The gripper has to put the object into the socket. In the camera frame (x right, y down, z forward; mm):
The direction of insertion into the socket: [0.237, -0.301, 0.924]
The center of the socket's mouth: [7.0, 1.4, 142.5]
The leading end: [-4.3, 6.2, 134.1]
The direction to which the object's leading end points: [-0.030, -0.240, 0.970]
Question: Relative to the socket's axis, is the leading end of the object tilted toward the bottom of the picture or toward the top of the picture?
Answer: Down
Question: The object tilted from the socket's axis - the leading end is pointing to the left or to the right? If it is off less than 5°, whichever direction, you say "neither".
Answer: Left
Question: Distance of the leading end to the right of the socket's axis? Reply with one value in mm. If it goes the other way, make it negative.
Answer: -8.8
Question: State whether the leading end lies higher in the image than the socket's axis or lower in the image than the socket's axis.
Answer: Lower
